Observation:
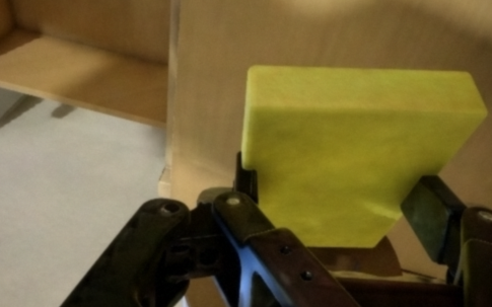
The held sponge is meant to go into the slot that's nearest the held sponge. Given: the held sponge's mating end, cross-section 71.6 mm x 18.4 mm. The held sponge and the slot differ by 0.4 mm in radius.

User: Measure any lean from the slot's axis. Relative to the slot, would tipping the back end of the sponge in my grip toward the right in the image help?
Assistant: No

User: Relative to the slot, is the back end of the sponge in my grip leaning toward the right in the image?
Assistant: Yes

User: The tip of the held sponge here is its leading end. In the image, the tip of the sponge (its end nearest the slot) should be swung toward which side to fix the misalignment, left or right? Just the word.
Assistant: right

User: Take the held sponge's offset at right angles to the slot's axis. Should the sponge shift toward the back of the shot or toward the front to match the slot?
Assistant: Toward the front

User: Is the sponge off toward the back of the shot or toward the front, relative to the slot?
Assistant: Toward the back

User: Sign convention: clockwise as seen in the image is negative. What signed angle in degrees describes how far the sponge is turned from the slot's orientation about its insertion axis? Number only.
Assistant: 12

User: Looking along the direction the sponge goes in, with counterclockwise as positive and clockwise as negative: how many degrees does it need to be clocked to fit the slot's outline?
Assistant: -12°

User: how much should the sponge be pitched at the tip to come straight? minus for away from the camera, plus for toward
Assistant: +12°

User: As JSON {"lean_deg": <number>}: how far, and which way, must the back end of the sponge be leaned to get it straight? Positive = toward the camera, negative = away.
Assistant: {"lean_deg": -12}

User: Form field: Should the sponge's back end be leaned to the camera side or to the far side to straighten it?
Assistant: The back end should be leaned 12° to the far side.

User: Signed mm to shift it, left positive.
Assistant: 2 mm

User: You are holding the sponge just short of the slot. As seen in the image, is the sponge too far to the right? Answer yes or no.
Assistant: Yes
